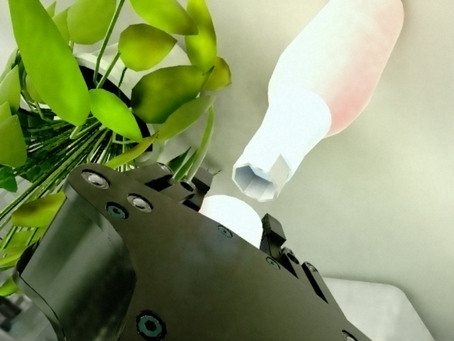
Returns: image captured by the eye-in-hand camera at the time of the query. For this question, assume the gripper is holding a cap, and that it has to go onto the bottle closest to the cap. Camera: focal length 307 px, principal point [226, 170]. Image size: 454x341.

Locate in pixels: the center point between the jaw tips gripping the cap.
[228, 213]

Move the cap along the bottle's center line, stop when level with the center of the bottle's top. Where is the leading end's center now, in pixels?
[254, 183]

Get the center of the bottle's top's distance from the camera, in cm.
14.0 cm

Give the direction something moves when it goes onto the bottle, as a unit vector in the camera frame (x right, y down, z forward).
[0.50, -0.65, 0.57]

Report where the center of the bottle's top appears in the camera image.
[254, 183]

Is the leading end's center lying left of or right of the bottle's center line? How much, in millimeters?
0 mm

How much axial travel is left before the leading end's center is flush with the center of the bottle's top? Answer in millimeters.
25 mm

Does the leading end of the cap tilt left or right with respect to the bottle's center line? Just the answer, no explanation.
left

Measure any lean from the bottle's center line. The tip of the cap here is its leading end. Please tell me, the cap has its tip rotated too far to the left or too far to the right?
Too far to the left.

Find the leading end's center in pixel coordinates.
[226, 225]

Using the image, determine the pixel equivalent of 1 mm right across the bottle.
2.2

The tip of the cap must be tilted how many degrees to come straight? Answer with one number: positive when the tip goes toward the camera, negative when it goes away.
+21°

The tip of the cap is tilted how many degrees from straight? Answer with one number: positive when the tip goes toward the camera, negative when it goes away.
-21°
